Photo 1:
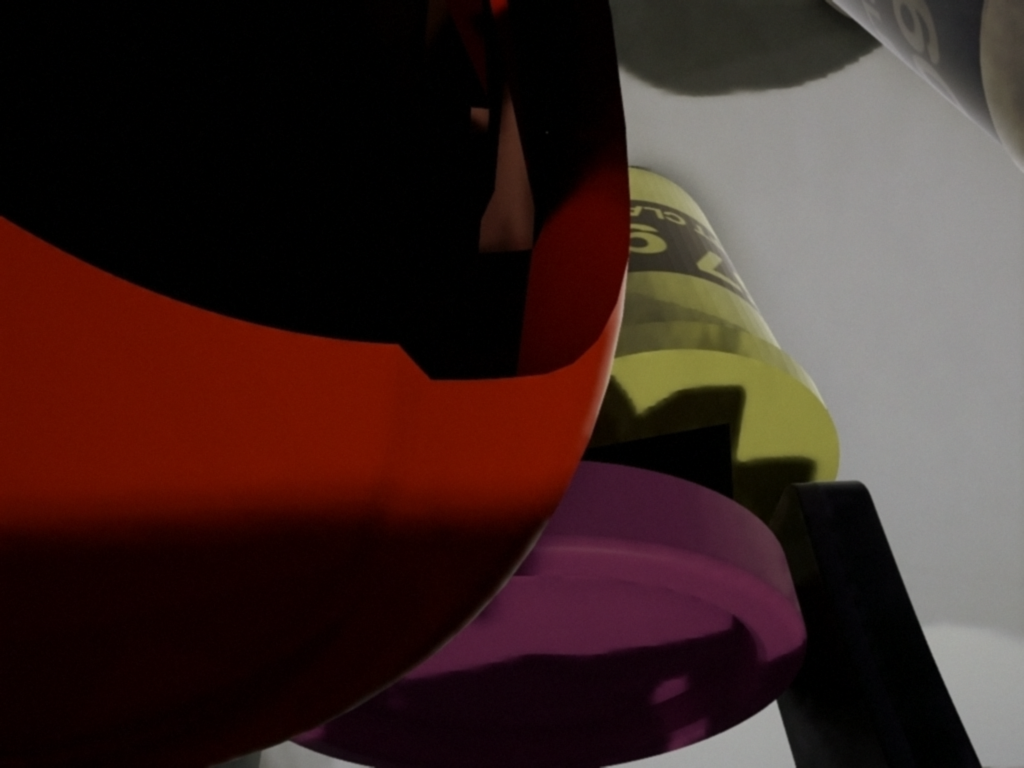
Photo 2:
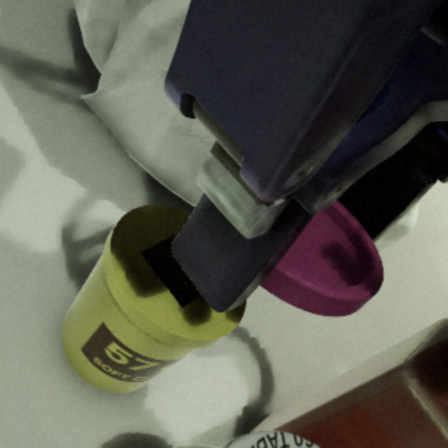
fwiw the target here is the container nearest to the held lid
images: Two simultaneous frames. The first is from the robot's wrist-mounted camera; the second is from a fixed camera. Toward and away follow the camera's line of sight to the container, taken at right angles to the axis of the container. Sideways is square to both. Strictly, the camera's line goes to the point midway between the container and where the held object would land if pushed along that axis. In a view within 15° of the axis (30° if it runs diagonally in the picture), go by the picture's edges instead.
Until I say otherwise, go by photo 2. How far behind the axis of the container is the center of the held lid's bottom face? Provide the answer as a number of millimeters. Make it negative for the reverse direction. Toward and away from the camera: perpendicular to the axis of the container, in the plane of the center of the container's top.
14

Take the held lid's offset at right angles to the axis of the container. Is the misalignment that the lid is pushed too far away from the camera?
Yes

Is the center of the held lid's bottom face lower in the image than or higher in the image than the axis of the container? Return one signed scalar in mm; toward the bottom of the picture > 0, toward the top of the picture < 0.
15

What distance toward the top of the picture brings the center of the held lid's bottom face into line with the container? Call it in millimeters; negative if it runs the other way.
15

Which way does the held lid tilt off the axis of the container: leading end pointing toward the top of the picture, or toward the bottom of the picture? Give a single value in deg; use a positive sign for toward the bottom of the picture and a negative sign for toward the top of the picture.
7

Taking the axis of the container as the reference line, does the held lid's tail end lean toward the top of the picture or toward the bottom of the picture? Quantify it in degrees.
7° up
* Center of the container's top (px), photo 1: (652, 492)
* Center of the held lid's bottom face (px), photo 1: (517, 615)
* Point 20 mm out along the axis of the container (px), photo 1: (685, 634)
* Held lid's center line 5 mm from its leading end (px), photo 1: (519, 666)
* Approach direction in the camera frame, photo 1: [-0.05, -0.66, 0.75]
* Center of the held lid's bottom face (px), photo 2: (288, 240)
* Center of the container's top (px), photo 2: (181, 267)
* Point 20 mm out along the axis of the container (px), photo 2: (219, 227)
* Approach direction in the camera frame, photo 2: [-0.47, 0.60, 0.65]
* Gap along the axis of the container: 23 mm
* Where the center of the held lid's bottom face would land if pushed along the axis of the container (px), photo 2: (240, 282)
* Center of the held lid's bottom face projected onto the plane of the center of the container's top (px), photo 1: (505, 441)
